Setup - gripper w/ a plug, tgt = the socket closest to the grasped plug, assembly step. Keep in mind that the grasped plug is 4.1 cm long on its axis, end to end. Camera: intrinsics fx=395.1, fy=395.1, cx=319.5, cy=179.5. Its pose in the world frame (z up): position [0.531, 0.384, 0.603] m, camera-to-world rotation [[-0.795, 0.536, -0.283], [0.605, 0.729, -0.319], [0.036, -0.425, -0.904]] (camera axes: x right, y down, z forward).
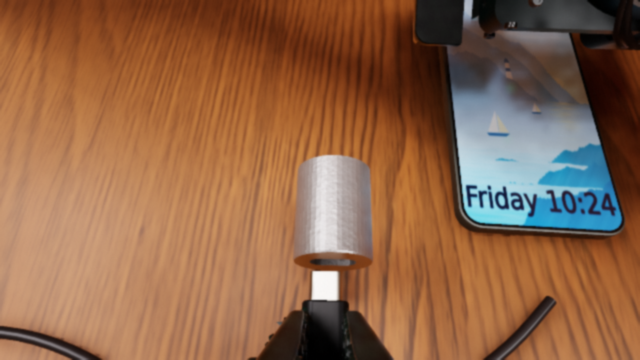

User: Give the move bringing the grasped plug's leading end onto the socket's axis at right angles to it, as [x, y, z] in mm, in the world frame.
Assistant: [-1.6, 1.3, -3.2]
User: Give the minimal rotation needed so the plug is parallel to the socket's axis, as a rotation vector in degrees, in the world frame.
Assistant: [1, -1, 0]
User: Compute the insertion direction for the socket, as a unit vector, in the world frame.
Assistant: [-0.62, -0.78, 0.00]
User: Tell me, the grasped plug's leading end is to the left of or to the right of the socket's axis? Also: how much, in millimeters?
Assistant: 2 mm left
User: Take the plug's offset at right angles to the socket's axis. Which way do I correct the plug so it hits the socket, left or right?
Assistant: right
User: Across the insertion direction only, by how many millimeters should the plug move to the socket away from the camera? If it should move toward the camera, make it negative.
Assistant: +3 mm
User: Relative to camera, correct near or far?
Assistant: Far
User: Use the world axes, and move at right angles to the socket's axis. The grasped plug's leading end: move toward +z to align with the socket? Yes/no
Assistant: no
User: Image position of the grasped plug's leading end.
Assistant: (325, 271)
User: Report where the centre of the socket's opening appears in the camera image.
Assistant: (332, 262)
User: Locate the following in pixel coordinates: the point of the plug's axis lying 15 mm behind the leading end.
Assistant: (325, 332)
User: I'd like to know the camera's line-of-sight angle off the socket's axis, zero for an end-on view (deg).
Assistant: 77
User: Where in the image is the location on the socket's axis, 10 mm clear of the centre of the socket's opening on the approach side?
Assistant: (332, 299)
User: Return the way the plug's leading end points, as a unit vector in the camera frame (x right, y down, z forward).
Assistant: [0.02, -0.92, 0.40]
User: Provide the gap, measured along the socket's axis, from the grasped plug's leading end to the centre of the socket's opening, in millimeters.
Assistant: 3
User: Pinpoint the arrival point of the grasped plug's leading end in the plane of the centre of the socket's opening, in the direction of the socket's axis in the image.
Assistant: (326, 259)
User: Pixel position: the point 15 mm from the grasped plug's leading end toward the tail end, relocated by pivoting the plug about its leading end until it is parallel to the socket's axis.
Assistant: (324, 332)
